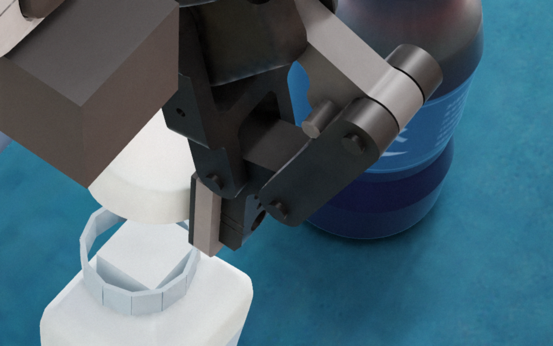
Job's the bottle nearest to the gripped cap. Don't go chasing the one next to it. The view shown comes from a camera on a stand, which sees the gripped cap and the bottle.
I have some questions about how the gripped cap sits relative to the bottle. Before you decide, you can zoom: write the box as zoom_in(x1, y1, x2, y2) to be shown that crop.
zoom_in(0, 36, 310, 346)
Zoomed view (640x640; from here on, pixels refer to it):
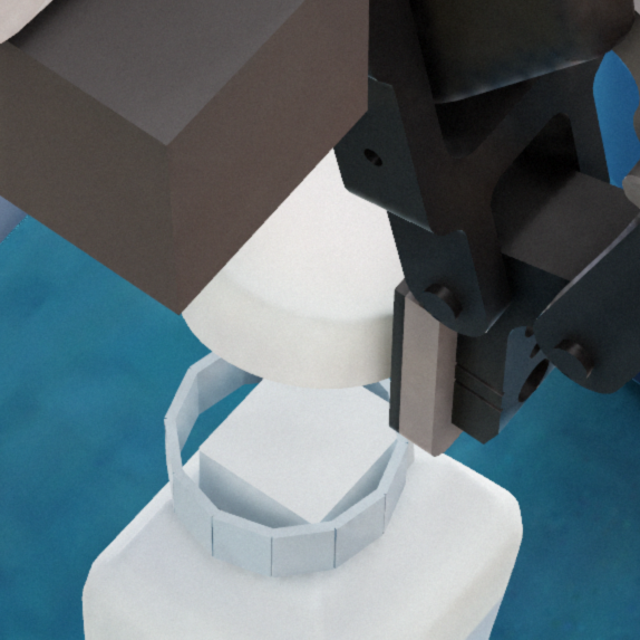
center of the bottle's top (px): [288, 430]
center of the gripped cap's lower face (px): [317, 281]
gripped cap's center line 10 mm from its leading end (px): [327, 230]
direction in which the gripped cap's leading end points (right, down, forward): [-0.18, 0.63, 0.76]
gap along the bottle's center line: 30 mm
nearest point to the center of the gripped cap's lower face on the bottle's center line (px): [290, 311]
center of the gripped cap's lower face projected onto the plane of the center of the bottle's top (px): [314, 401]
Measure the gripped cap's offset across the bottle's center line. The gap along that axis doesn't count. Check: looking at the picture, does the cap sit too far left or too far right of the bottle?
Too far right
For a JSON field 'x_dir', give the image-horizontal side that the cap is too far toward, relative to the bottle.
right
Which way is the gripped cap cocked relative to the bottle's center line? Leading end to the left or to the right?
left
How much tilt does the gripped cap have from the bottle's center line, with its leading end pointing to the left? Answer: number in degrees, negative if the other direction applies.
6
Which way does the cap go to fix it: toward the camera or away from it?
Toward the camera, 4 mm.
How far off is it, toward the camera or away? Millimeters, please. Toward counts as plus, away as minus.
-4 mm
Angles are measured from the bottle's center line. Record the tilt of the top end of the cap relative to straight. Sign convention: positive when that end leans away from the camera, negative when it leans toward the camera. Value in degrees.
7°
